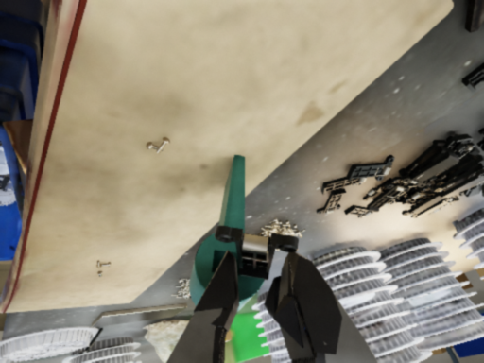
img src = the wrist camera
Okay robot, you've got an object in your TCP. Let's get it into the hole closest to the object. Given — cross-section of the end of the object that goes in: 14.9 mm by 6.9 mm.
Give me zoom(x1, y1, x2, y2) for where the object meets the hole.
zoom(160, 190, 320, 350)
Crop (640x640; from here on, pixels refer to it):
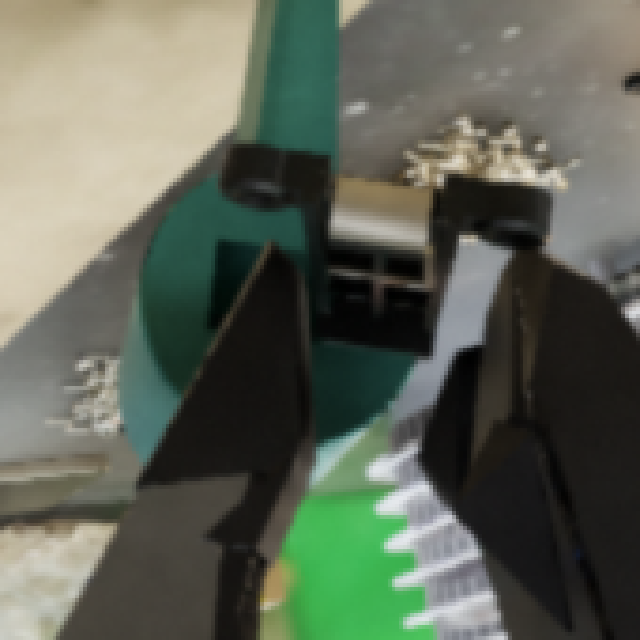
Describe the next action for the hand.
Swing the object's tail end 14° right and 7° toward the top of the picture, pivoting on its leading end. Roll it 6° counterclockwise, as seen from its tail end. Shift the object 10.3 mm left and 6.1 mm toward the top of the picture. Then slide it straight in.
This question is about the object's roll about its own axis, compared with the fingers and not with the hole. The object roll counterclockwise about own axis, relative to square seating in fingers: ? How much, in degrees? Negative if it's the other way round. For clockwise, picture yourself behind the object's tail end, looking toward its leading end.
-8
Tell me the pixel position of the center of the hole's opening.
[286, 292]
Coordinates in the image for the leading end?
[376, 323]
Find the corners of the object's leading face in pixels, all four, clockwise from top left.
[324, 287], [437, 305], [431, 361], [315, 341]
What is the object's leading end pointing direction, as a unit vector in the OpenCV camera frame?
[0.03, 0.50, 0.87]
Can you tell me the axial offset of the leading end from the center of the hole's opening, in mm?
8.2
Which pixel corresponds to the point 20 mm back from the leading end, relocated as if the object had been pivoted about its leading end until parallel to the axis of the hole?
[421, 265]
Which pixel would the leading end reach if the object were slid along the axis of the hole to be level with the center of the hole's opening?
[361, 343]
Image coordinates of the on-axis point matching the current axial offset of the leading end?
[298, 270]
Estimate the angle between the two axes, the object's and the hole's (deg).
16
